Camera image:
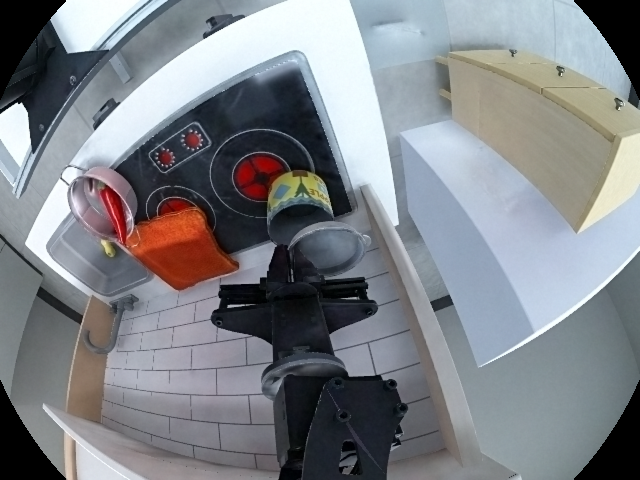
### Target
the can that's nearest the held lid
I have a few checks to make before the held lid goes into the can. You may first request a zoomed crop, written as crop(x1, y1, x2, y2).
crop(210, 170, 410, 370)
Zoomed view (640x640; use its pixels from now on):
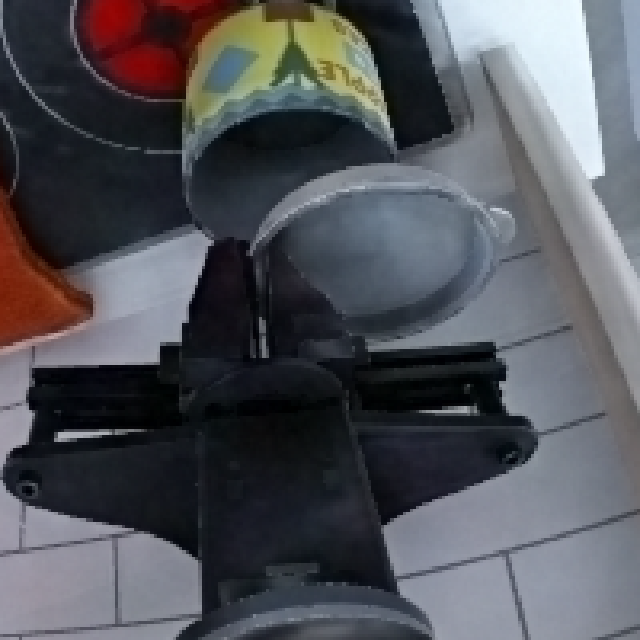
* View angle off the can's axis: 45°
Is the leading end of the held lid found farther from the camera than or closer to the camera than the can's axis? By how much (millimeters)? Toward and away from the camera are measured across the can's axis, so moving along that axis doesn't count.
Closer, 5.3 mm
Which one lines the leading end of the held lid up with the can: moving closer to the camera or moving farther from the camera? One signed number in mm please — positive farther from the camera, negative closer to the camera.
5.3
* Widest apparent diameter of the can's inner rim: 205 px
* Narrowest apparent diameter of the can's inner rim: 144 px
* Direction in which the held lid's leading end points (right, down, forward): [-0.13, -0.75, 0.65]
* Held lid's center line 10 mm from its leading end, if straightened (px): (374, 275)
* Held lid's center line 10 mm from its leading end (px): (374, 276)
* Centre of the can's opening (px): (292, 189)
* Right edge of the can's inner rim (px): (395, 174)
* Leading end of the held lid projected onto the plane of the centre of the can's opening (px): (353, 167)
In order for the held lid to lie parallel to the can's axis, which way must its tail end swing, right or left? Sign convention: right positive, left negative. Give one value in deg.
0
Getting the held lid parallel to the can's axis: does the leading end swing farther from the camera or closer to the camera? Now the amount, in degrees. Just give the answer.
Farther, 1°
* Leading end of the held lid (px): (368, 245)
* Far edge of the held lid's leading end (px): (374, 308)
